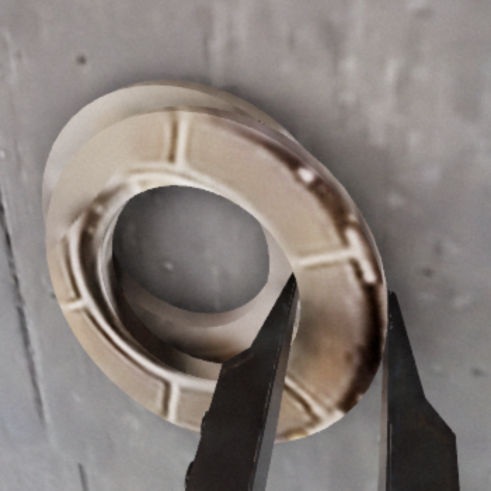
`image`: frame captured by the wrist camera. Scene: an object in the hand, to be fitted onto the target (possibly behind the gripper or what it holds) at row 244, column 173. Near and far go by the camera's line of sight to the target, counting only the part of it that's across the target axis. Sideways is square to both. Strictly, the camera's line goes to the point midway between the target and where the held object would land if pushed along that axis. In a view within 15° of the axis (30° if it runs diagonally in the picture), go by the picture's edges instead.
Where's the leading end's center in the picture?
(200, 273)
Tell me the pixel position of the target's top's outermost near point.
(256, 117)
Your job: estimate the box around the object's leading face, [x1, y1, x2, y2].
[59, 105, 387, 424]
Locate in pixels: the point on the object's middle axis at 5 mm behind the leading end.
(193, 282)
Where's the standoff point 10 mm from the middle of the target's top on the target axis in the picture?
(159, 262)
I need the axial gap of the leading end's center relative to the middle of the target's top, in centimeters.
0.5 cm
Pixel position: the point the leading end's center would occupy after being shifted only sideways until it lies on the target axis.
(167, 252)
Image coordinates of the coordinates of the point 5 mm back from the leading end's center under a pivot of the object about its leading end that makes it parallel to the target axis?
(193, 283)
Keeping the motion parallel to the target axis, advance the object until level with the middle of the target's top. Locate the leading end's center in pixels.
(205, 263)
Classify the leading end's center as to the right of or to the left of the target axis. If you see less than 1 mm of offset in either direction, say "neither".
Right
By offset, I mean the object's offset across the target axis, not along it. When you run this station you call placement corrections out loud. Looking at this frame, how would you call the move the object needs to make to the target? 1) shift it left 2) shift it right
1
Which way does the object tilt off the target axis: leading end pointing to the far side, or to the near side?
Far side
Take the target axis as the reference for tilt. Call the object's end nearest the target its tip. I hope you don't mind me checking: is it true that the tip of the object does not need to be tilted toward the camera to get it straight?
No
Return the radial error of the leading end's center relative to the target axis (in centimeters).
1.2 cm
